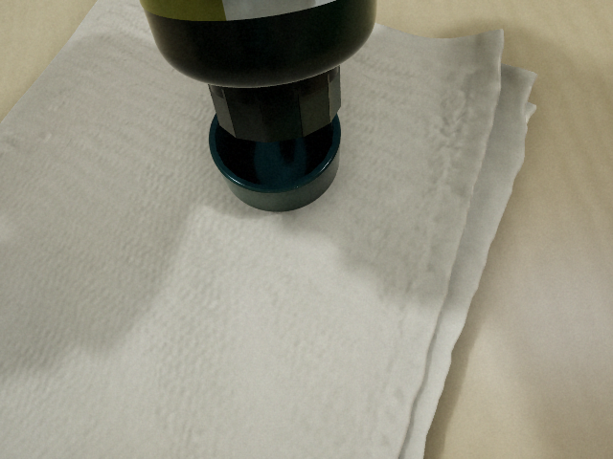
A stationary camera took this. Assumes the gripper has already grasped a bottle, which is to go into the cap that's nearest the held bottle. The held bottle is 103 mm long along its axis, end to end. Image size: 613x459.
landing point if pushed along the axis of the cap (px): [282, 126]
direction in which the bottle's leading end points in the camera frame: [0.09, 0.69, 0.72]
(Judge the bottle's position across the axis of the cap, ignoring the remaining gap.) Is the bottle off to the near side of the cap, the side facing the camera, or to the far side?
far
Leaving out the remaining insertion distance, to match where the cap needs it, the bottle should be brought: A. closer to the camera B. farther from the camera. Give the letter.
A
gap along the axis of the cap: 0.88 cm
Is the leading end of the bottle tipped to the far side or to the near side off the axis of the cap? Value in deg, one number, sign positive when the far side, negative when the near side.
-25
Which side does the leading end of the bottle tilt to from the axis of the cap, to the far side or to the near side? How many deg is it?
near side, 25°
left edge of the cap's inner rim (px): [215, 144]
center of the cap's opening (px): [274, 131]
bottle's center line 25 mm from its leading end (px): [263, 5]
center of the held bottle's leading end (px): [279, 107]
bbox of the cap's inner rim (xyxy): [214, 82, 333, 184]
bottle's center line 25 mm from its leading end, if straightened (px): [264, 33]
